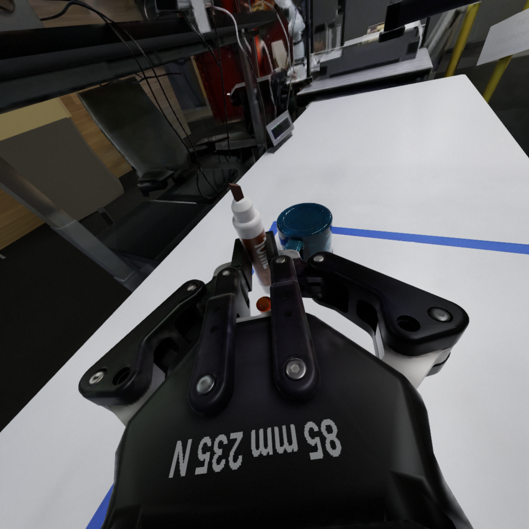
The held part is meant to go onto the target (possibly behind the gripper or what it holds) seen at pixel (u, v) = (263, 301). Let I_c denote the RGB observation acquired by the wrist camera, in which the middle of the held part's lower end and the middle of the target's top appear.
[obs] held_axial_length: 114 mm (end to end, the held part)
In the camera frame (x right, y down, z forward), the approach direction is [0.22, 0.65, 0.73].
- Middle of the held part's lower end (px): (270, 286)
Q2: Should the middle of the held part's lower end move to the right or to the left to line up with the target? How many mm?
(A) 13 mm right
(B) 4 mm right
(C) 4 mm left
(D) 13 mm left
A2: D
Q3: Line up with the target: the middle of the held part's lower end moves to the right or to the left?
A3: Left
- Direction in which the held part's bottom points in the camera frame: [0.19, 0.54, 0.82]
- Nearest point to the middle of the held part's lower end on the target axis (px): (257, 288)
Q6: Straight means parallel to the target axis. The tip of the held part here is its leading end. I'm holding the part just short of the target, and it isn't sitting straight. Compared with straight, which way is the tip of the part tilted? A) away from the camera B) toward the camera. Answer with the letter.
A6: A
